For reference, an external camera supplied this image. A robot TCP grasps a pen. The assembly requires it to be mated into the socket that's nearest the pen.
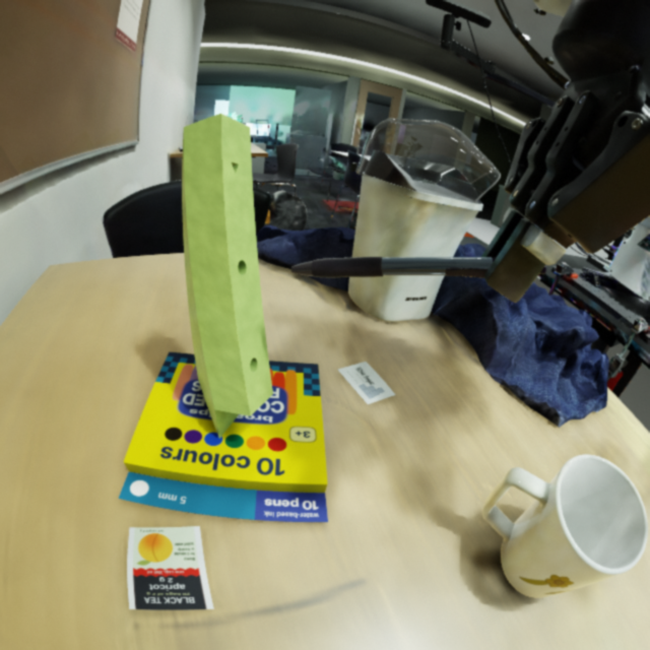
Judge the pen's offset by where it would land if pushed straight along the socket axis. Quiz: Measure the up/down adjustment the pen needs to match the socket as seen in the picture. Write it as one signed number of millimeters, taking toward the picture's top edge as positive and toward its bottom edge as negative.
+2.8 mm
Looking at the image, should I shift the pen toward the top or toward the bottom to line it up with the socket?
Shift it toward the top of the image.
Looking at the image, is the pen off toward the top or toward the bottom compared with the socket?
It's off toward the bottom of the image.
